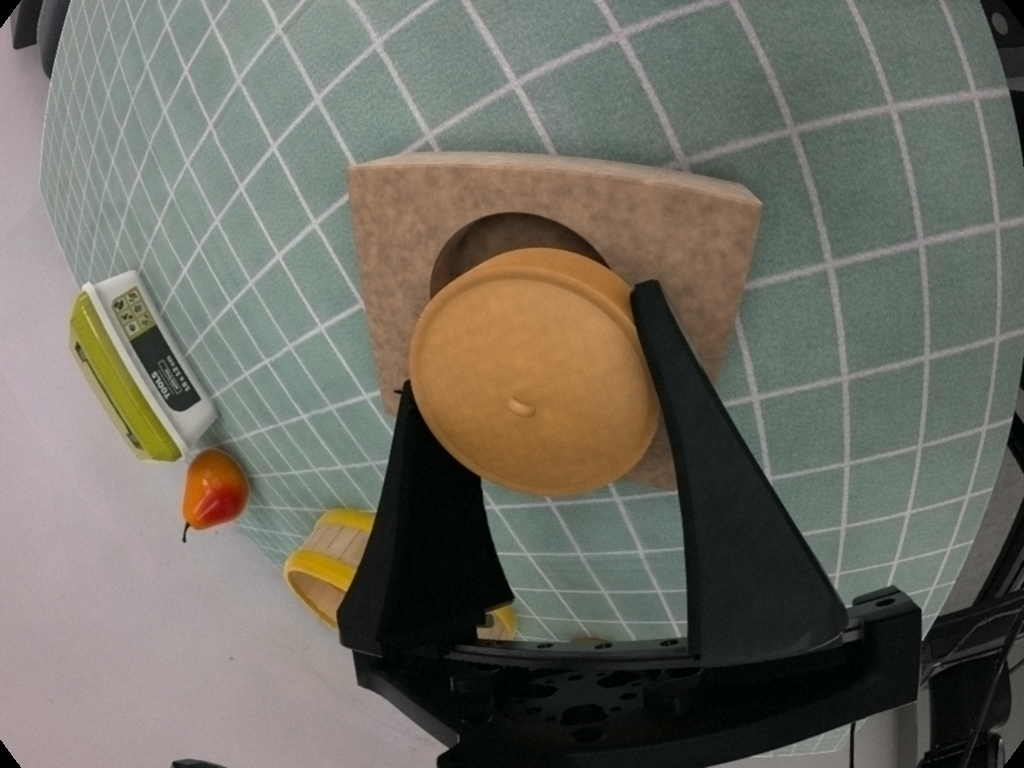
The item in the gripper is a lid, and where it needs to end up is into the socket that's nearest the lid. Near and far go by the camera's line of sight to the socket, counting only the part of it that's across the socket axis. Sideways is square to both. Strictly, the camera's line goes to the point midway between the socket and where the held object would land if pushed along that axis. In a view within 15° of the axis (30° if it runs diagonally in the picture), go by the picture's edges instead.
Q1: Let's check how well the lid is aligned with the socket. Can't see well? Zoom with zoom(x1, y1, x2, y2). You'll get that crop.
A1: zoom(240, 80, 770, 610)
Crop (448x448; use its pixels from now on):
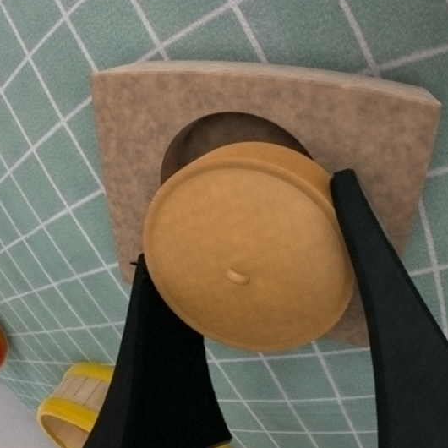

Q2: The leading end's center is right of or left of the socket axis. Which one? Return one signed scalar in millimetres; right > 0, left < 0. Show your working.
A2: Leading end at [257, 240], socket at [237, 198]
Gap along the axis ≈ 18.1 mm
Pushed straight in, it lands at [272, 213]
Its miss has a component of 37.9 px right
Scale that way ≈ 2.83 px/mm
Offset = 37.9 / 2.83 = 13.4 mm
So: 13.4

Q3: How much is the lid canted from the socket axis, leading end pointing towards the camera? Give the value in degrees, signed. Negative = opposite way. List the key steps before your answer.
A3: If it were straight, the lid would be seen about 36° from end-on
It's seen about 30° from end-on
Its rear end leans 36 - 30 = 6° closer to the camera, so its leading end points farther from the camera
So: -6

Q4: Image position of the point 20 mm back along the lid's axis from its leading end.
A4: [238, 272]

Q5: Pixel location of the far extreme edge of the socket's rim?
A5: [202, 253]

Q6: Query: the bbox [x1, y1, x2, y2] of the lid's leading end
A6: [168, 141, 357, 318]
